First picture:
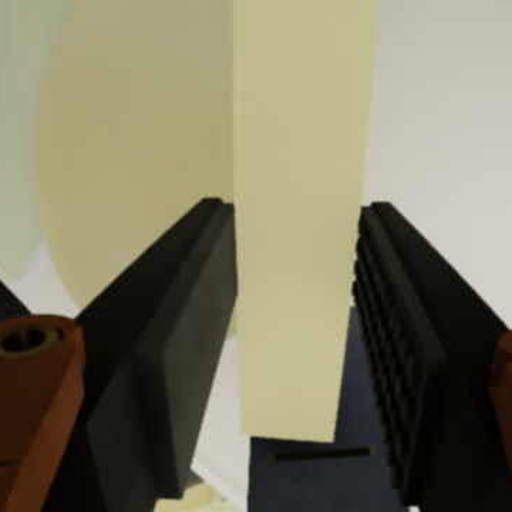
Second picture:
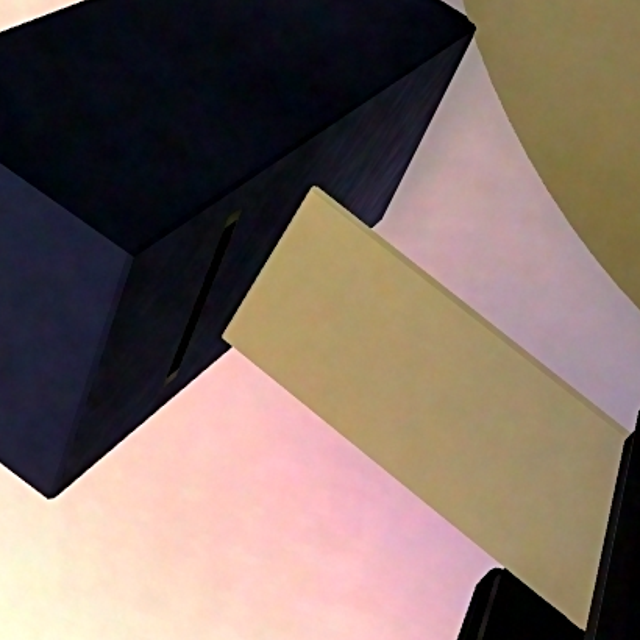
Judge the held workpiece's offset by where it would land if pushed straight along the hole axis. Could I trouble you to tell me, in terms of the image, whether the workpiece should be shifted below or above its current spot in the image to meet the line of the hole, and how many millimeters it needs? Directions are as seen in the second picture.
Below, 8.5 mm
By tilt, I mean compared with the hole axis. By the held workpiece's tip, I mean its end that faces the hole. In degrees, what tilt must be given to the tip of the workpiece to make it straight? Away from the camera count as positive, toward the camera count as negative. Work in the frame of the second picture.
+3°
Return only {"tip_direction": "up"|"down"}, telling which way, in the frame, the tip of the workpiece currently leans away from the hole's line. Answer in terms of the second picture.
{"tip_direction": "up"}
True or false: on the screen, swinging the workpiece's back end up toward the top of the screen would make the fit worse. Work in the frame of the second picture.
False
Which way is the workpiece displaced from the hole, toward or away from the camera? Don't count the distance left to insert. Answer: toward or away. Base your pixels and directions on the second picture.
toward
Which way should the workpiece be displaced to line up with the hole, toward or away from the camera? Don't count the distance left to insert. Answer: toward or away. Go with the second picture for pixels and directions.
away
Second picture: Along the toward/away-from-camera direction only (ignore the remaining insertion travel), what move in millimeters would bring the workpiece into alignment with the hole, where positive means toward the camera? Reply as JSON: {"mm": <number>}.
{"mm": -4.2}
